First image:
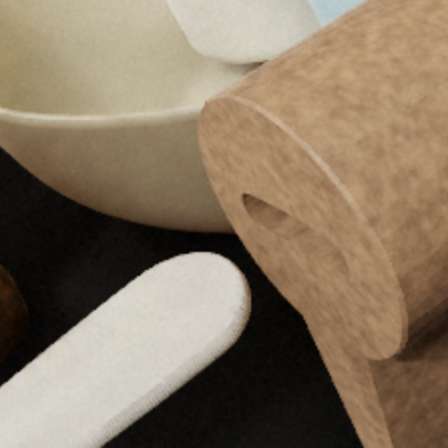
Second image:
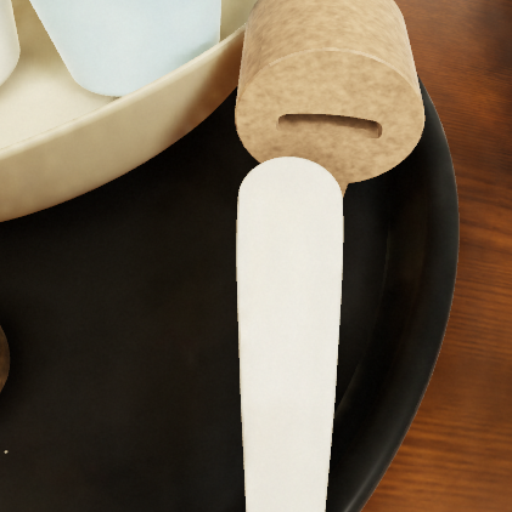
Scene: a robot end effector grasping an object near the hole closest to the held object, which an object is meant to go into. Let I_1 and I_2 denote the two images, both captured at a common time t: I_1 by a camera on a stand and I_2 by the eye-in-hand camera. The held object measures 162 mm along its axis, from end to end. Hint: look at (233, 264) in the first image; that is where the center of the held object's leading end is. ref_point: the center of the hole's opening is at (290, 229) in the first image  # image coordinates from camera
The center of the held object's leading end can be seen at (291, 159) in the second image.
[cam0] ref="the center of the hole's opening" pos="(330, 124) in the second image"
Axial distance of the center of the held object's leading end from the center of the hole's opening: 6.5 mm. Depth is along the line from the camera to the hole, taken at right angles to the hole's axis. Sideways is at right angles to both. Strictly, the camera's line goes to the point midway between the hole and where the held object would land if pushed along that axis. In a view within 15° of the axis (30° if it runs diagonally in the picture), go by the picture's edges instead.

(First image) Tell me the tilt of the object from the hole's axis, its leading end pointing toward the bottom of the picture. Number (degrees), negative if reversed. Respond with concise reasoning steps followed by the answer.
Leading end at (233, 264)
30 mm back along its center line: (69, 400)
If it were straight, that would be at (59, 383)
The difference has a component of 19.9 px toward the bottom of the picture
At about 7.52 px/mm, that's 19.9 / 7.52 = 2.6 mm
Its rear end leans asin(2.6 / 30) = 5° that way, so its leading end points toward the top of the picture
=> -5
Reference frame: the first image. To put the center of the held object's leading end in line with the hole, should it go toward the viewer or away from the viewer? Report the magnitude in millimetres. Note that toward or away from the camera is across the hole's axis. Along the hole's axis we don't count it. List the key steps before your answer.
The first image: leading end at (233, 264), hole at (290, 229)
The second image: leading end at (291, 159), hole at (330, 124)
Let g be the gap along the axis, d the offset away from the first image's camera, and s the offset downward in the first image
s ≈ -0.5 mm
In the first image it looks 9.6 mm out along the axis: 0.94 g + 0.35 d = 9.6
In the second image it looks -8.9 mm across the axis (right is positive): -0.87 d + 0.5 s = -8.9
Solving: g = 6.5 mm, d = 9.9 mm
=> 9.9 mm toward
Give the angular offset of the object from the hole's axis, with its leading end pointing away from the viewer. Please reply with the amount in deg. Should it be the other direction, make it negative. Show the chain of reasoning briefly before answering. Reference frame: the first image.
If it were straight, the object would be seen about 73° from end-on
It's seen about 76° from end-on
Its rear end leans 76 - 73 = 3° away from the viewer, so its leading end points toward the viewer
=> -3
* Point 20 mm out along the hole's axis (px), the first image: (172, 310)
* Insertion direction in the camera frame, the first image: [0.83, -0.50, 0.27]
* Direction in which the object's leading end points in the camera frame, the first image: [0.78, -0.58, 0.24]
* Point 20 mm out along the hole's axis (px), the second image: (332, 188)
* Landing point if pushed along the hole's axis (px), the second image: (291, 139)
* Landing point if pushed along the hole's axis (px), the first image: (268, 239)
